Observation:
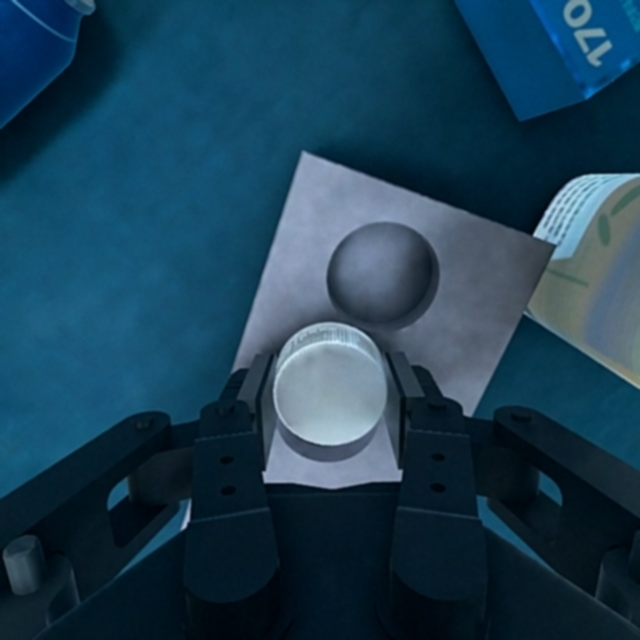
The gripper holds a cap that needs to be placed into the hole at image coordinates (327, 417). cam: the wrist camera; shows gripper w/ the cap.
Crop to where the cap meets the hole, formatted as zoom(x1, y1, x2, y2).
zoom(160, 160, 510, 510)
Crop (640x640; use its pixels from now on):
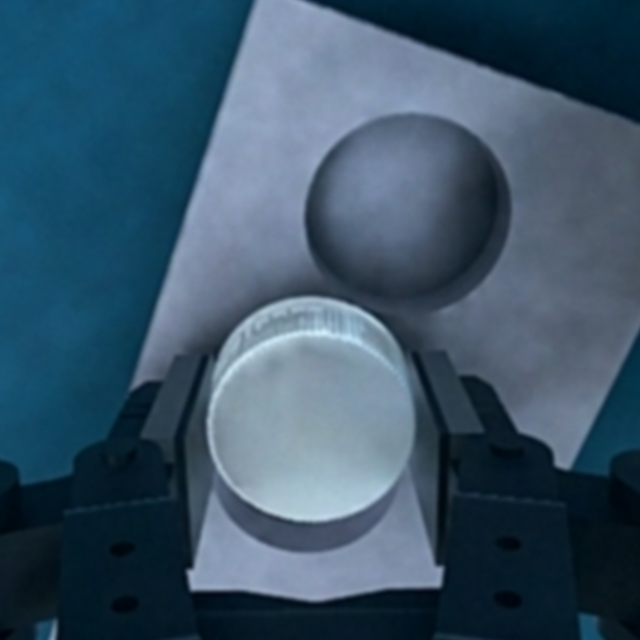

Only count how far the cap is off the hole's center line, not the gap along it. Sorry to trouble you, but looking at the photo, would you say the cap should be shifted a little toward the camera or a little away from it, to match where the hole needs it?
away

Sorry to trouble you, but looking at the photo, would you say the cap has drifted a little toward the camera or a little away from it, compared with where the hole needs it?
toward

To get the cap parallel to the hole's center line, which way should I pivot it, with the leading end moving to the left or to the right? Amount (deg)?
1 degree left
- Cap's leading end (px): [310, 390]
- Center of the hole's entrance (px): [306, 471]
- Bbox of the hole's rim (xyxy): [212, 384, 400, 552]
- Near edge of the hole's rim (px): [303, 383]
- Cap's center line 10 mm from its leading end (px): [311, 412]
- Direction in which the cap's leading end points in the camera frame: [0.02, -0.28, 0.96]
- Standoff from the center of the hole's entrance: 4.9 mm
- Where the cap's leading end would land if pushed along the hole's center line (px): [310, 380]
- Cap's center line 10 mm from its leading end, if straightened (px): [311, 413]
